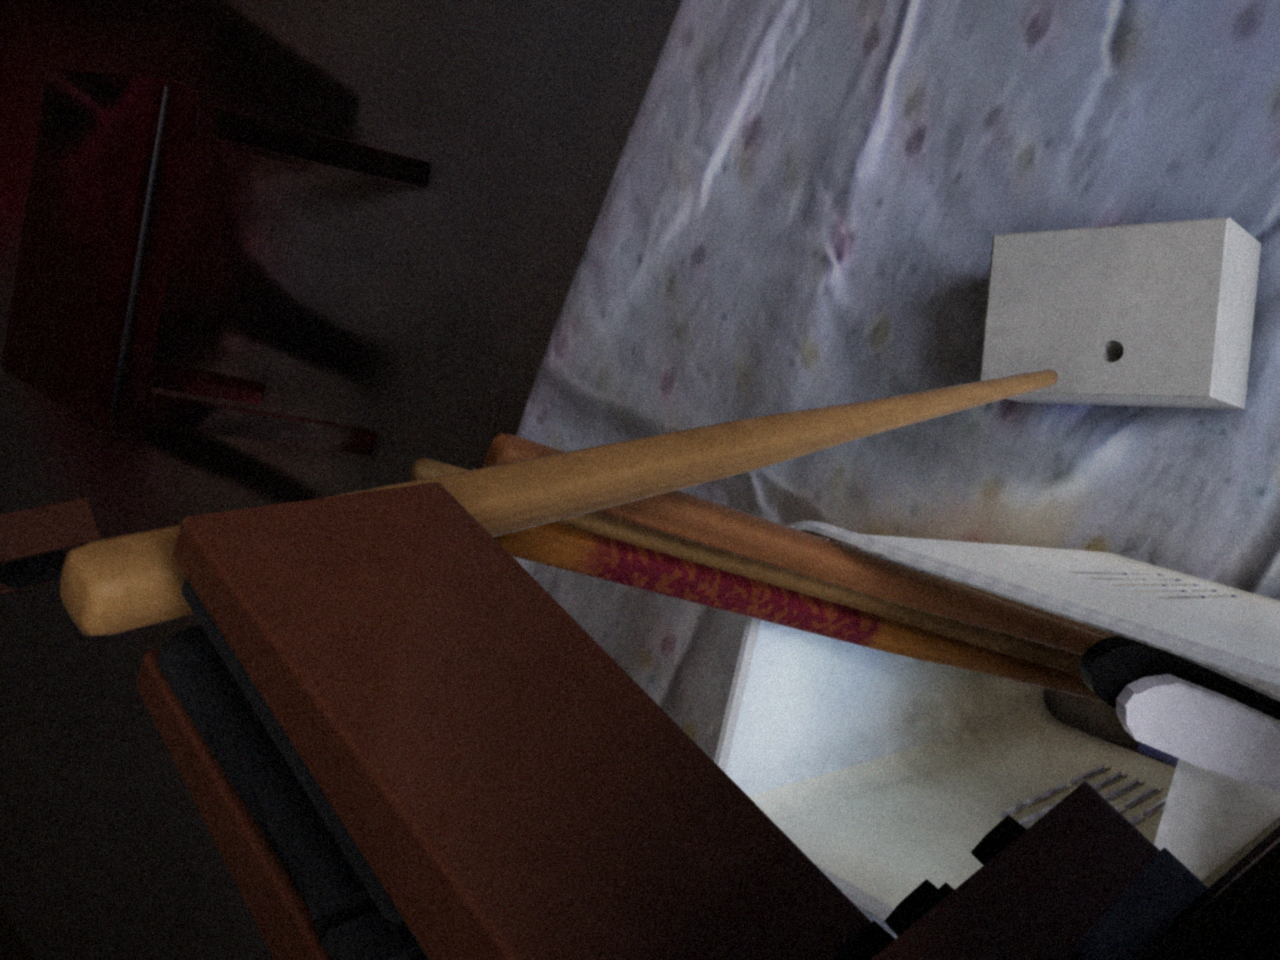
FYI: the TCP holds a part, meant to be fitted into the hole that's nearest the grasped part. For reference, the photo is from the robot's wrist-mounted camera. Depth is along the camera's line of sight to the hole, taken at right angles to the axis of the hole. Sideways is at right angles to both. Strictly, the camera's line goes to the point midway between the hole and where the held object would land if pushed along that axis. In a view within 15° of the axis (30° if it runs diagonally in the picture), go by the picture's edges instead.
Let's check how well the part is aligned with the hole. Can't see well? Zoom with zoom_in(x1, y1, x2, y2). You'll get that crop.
zoom_in(980, 290, 1160, 470)
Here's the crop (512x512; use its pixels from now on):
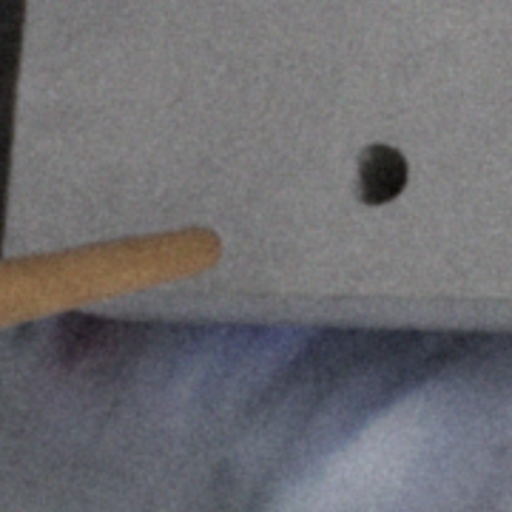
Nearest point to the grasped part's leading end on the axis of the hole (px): (246, 124)
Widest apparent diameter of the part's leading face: 50 px
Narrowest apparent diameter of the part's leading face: 48 px
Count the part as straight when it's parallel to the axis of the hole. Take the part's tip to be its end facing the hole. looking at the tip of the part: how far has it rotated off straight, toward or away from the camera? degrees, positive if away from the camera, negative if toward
+7°
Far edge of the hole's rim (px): (347, 165)
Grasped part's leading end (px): (202, 248)
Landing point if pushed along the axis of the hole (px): (335, 289)
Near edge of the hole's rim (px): (405, 184)
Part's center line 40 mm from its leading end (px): (36, 285)
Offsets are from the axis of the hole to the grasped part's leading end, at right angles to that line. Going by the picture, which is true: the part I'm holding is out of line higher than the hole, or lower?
lower
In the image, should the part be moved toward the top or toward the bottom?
Top
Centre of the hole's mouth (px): (376, 174)
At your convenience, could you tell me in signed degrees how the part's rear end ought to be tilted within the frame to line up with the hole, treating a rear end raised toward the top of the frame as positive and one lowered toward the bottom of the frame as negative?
+9°
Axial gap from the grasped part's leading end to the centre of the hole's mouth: 33.5 mm
